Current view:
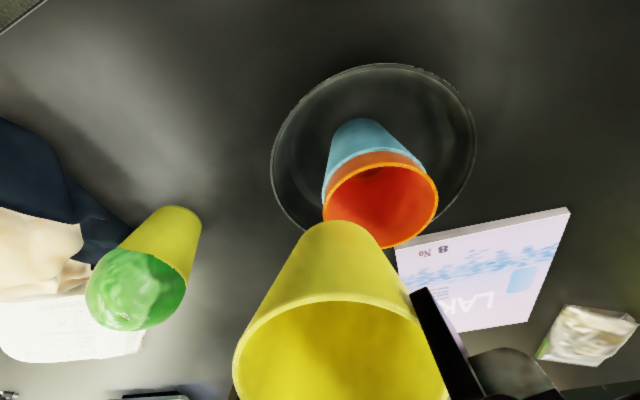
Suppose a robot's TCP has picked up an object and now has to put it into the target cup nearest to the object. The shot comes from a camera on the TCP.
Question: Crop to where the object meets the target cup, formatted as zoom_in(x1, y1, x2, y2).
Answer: zoom_in(140, 30, 510, 400)
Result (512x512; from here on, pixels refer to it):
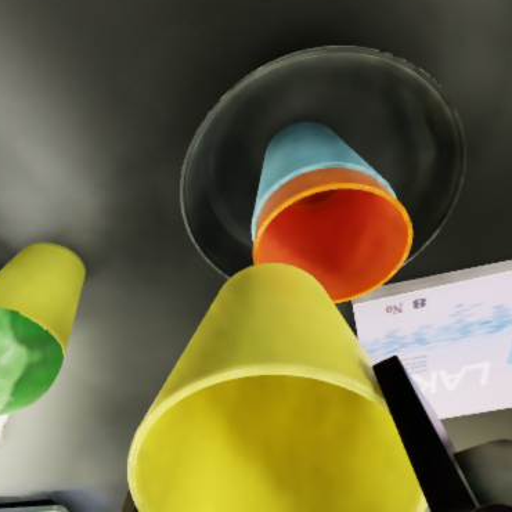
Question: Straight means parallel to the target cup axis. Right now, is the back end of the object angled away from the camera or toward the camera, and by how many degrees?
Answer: Toward the camera, 18.9 degrees
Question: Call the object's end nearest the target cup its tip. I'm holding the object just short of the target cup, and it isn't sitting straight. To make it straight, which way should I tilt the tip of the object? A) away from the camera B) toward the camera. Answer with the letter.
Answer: B
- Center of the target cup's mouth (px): [331, 252]
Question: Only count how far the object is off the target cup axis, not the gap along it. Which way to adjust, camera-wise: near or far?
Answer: Near.
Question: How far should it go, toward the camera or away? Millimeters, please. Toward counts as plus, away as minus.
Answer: +11 mm
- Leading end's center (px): [272, 314]
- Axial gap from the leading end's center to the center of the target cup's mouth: 23 mm
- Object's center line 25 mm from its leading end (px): [273, 347]
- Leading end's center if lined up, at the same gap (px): [341, 286]
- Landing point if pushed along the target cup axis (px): [269, 280]
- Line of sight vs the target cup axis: 43.2°
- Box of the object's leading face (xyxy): [215, 261, 330, 361]
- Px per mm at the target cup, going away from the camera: 1.5
